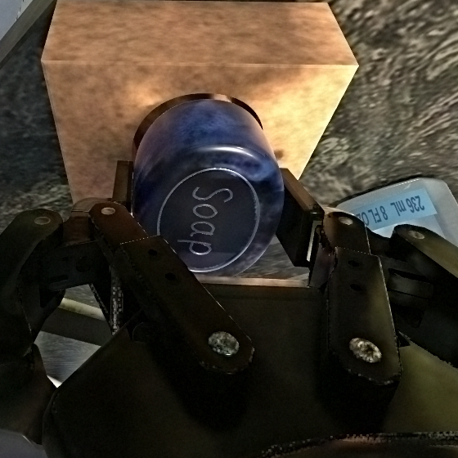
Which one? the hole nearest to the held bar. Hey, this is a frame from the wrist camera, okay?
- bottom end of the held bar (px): [198, 174]
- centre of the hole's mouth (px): [195, 157]
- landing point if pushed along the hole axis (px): [196, 149]
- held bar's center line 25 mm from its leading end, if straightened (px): [202, 227]
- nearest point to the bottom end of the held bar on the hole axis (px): [197, 181]

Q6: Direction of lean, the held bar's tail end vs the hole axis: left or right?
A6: right

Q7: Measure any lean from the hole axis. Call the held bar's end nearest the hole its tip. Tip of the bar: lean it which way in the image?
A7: Right

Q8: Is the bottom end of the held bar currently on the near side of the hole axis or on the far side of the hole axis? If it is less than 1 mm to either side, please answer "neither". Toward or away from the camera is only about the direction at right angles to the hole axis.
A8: near side

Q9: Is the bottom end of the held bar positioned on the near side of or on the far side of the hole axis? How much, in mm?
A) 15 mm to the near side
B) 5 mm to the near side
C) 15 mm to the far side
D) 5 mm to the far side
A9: B

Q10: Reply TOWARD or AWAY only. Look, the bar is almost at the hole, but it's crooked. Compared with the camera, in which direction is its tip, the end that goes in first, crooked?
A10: AWAY

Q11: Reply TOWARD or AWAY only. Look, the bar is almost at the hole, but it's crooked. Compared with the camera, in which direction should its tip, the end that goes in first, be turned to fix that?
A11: TOWARD
